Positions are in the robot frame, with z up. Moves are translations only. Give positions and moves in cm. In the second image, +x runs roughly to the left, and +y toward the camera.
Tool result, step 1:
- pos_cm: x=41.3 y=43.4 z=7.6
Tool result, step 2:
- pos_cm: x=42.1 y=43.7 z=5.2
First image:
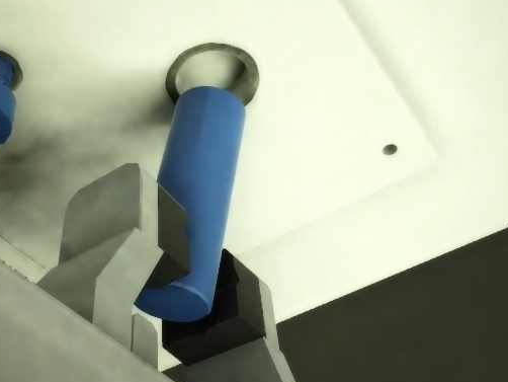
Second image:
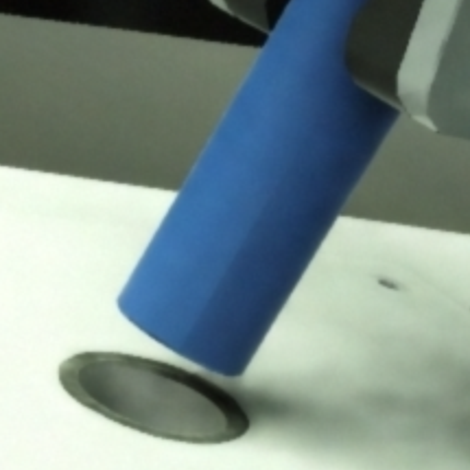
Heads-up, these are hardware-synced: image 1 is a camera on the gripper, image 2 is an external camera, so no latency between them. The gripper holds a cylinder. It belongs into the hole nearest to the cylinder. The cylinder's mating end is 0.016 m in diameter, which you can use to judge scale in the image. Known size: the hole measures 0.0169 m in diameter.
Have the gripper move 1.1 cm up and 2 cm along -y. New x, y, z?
x=42.1 y=41.7 z=6.3

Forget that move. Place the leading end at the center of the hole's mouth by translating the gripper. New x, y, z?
x=42.2 y=44.0 z=4.6

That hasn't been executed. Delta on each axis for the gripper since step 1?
x=0.8 y=0.3 z=-2.4
